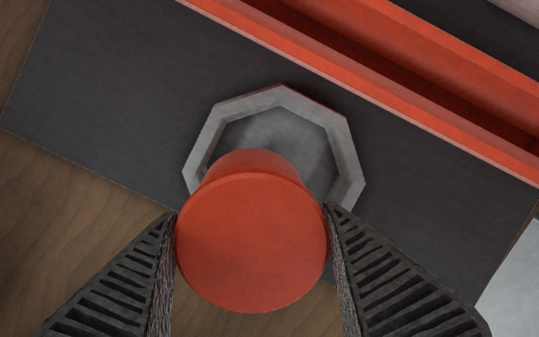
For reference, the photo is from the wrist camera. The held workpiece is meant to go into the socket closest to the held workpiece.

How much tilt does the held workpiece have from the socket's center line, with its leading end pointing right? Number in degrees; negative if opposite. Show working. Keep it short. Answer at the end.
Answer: Leading end at (252, 197)
30 mm back along its center line: (251, 240)
If it were straight, that would be at (252, 224)
The difference has a component of 1.2 px left
At about 3.86 px/mm, that's 1.2 / 3.86 = 0.3 mm
Its back end leans asin(0.3 / 30) = 1° that way, so its leading end points right
Final answer: 1

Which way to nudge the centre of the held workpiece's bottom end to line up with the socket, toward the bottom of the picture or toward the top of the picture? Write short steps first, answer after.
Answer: Leading end at (252, 197), socket at (273, 177)
Gap along the axis ≈ 5.7 mm
Pushed straight in, it lands at (252, 192)
Its miss has a component of 15.0 px toward the bottom of the picture
Scale that way ≈ 3.08 px/mm
Offset = 15.0 / 3.08 = 4.9 mm
Final answer: up

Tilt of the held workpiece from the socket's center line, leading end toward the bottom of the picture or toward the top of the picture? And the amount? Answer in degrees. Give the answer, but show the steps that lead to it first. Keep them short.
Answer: Leading end at (252, 197)
30 mm back along its center line: (251, 240)
If it were straight, that would be at (252, 224)
The difference has a component of 16.5 px toward the bottom of the picture
At about 3.71 px/mm, that's 16.5 / 3.71 = 4.4 mm
Its back end leans asin(4.4 / 30) = 8° that way, so its leading end points toward the top of the picture
Final answer: 8° up

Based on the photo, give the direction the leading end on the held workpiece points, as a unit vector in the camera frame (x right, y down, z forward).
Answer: [-0.02, -0.34, 0.94]
